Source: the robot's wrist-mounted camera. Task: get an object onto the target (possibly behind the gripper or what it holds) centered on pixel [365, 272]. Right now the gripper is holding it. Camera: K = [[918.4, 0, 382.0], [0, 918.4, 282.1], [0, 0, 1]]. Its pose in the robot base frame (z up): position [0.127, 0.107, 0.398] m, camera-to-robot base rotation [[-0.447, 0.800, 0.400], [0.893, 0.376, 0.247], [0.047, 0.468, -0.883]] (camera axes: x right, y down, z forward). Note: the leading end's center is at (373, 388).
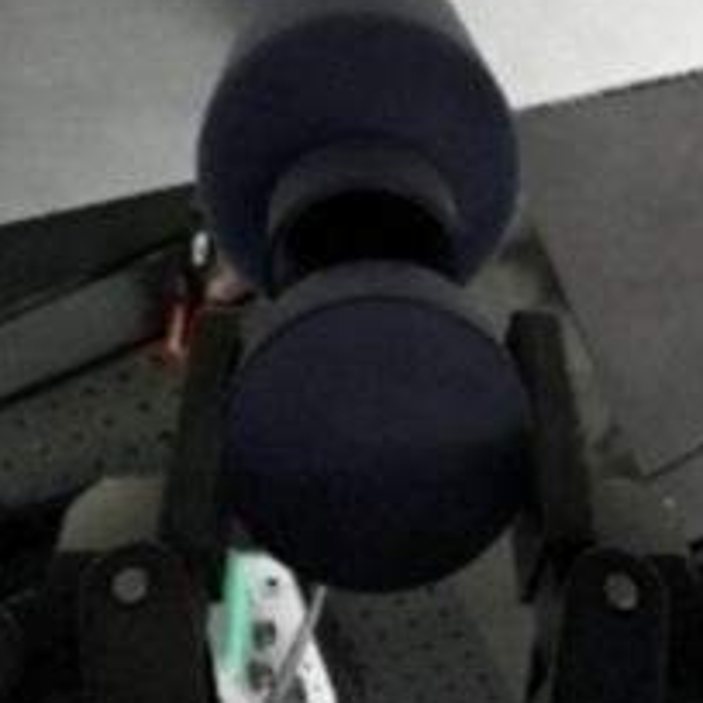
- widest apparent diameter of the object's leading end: 266 px
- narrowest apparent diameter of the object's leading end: 251 px
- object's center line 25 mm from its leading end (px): (377, 448)
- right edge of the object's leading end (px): (506, 379)
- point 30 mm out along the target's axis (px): (371, 364)
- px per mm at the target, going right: 5.6
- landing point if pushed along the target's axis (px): (368, 314)
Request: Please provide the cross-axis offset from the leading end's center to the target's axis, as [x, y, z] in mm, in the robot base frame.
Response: [-7.4, -4.3, 0.0]
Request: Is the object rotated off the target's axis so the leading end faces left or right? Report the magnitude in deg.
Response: 0 degrees
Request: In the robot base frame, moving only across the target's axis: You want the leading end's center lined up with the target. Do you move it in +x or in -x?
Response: -x
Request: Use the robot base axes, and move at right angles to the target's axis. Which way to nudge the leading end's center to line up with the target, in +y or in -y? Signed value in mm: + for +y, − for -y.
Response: -4
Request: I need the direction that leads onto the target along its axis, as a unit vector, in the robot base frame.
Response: [0.00, 0.00, -1.00]
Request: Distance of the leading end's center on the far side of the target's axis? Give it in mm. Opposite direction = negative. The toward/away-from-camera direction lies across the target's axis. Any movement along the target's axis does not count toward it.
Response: 9
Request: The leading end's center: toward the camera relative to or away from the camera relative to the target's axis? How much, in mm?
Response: away, 9 mm
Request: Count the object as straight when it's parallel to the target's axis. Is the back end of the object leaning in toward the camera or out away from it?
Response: toward
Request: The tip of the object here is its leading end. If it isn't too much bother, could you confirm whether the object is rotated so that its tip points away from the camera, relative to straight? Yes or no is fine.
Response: Yes
